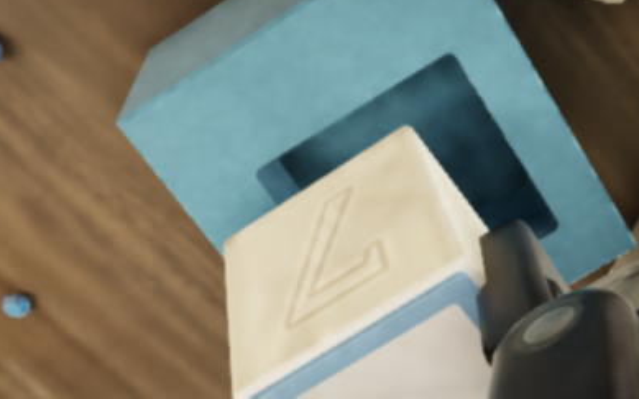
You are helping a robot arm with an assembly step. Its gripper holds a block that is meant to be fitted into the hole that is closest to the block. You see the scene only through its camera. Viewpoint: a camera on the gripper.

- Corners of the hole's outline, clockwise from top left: [252, 172], [450, 48], [561, 227], [375, 335]
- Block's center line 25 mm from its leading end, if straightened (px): [394, 356]
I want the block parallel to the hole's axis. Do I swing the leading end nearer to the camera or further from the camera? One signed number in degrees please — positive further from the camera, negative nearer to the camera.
9.3
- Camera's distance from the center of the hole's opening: 13.7 cm
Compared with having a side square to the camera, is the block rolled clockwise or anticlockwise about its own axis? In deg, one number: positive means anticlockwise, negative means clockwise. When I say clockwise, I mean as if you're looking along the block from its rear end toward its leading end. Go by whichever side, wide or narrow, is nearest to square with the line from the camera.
19.5
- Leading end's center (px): [372, 251]
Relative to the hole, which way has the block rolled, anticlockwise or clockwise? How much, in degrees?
Anticlockwise, 2.1°
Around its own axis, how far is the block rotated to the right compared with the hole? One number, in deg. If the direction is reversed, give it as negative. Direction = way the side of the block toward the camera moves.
-2.1
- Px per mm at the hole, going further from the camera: 6.0
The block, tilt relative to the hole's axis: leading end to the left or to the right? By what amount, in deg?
Left, 2.5°
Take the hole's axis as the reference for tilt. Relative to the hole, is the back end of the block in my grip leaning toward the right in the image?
Yes
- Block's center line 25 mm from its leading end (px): [411, 380]
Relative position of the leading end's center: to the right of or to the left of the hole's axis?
Left
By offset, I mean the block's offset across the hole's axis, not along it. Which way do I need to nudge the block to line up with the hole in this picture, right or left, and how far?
Right, 7.2 mm
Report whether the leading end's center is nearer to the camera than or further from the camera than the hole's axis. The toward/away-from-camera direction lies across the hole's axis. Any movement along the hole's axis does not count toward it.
Further
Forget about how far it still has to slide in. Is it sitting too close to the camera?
No
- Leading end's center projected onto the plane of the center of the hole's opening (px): [366, 221]
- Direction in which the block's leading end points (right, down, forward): [-0.14, -0.49, 0.86]
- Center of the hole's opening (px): [410, 200]
